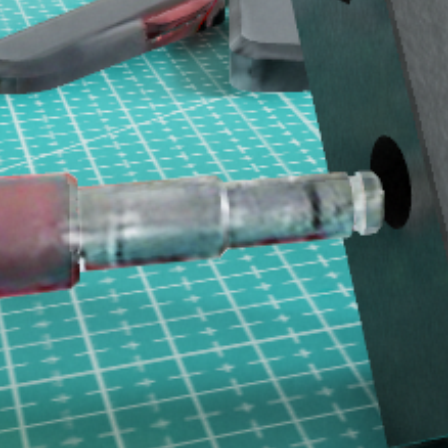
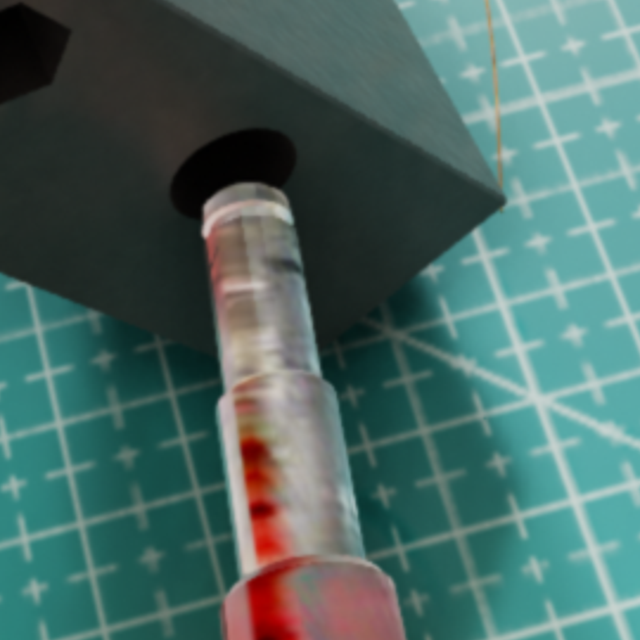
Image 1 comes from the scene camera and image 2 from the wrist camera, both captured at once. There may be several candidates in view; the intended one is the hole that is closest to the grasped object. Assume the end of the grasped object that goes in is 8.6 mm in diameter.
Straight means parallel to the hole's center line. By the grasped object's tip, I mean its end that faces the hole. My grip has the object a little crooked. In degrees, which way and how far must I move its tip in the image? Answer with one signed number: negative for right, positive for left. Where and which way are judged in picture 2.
13°

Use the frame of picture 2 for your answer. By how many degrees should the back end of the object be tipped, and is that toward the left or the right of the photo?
13°, toward the right.

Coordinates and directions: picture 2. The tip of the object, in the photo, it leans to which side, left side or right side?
right

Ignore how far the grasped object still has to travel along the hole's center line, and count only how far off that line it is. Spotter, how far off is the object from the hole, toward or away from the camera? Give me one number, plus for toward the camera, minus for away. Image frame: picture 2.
-1.9 mm

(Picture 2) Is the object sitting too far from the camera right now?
Yes

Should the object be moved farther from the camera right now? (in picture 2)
No
